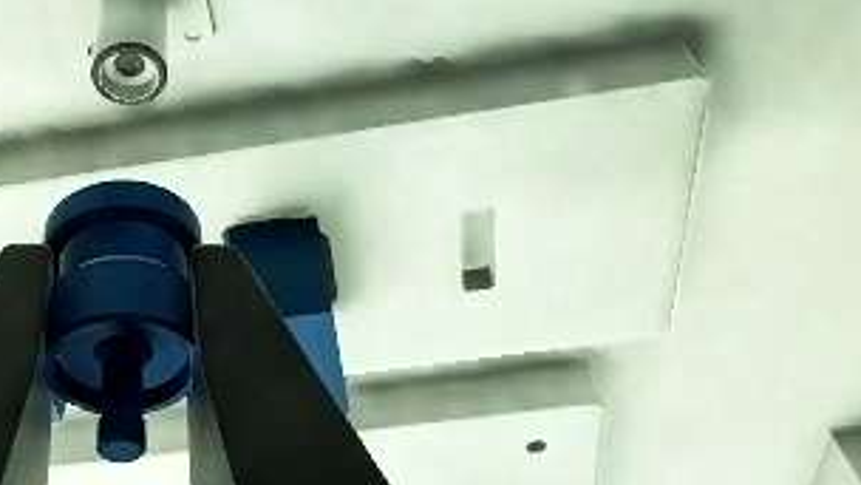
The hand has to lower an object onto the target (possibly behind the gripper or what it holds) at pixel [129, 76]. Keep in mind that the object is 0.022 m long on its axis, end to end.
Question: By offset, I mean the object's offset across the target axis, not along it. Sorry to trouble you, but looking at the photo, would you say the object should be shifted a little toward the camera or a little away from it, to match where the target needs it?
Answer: toward
